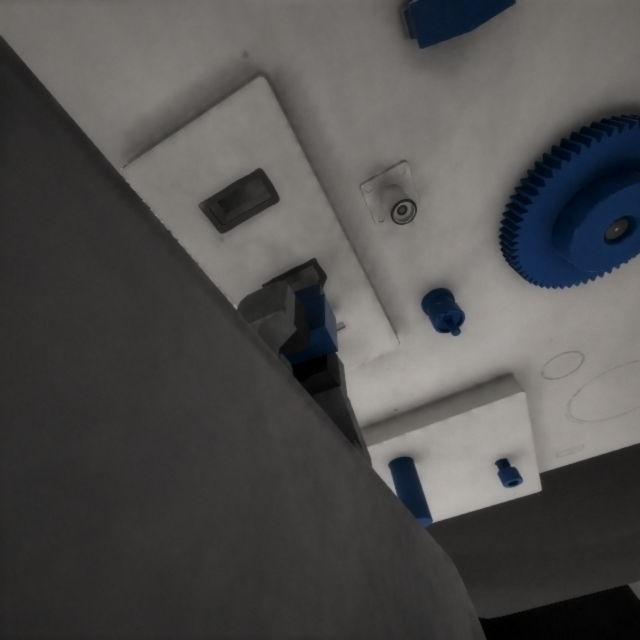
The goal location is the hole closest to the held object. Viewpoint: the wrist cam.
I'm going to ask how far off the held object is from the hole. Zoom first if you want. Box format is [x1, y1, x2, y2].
[250, 230, 380, 360]
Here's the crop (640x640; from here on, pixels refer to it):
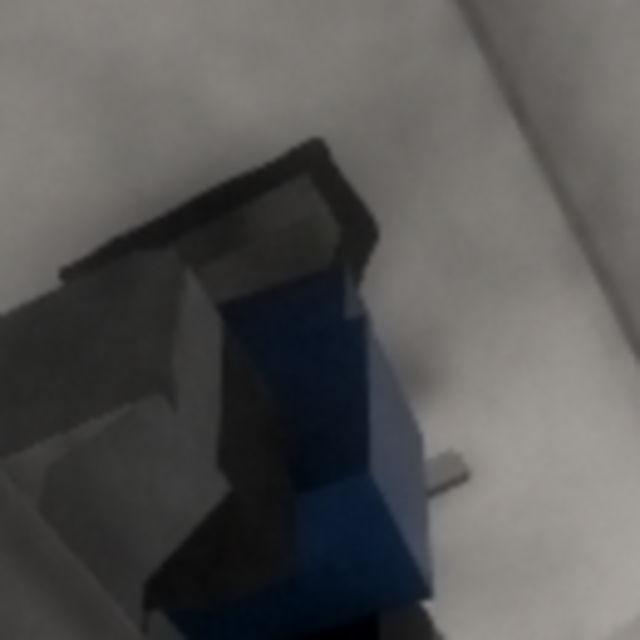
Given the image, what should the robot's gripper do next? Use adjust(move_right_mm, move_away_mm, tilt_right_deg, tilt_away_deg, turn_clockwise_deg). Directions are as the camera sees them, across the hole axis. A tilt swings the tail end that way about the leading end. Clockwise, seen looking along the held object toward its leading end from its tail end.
adjust(-1.8, -2.7, 5, -1, 0)
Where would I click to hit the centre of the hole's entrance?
(232, 273)
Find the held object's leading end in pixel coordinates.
(261, 334)
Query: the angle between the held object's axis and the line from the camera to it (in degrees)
37°
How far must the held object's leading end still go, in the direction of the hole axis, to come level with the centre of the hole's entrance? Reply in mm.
4.7 mm
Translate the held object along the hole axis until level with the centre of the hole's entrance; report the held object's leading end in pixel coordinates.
(258, 300)
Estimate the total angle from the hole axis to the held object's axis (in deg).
5°
